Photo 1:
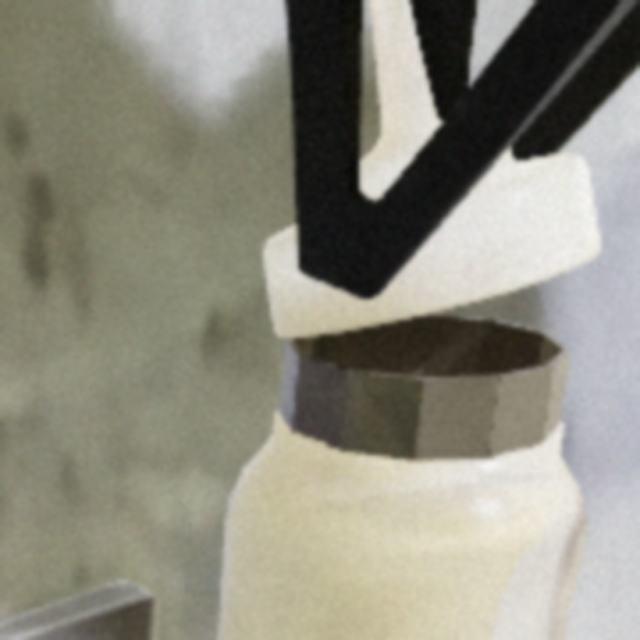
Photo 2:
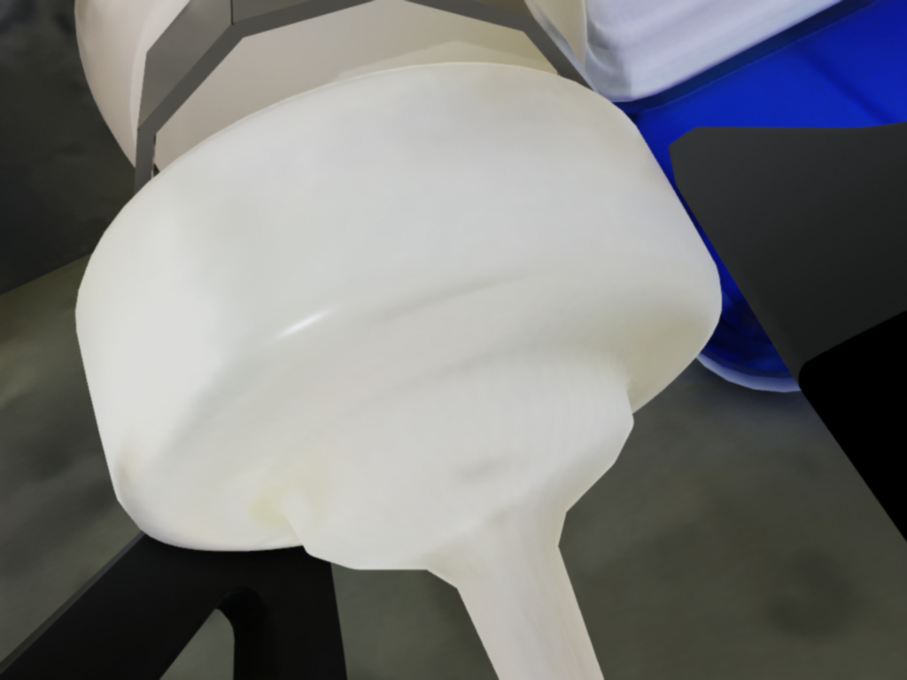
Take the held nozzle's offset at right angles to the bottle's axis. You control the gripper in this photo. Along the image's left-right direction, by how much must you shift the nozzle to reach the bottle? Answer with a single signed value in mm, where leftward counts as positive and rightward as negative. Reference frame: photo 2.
-0.7 mm
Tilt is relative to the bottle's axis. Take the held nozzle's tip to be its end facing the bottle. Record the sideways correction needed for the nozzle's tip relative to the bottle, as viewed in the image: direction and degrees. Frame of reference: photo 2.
Right, 8.2°
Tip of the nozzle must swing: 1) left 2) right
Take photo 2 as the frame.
2
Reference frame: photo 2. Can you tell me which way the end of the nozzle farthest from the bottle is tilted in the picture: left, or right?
Right
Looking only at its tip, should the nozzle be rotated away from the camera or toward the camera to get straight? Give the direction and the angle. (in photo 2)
Away from the camera, 15.5°
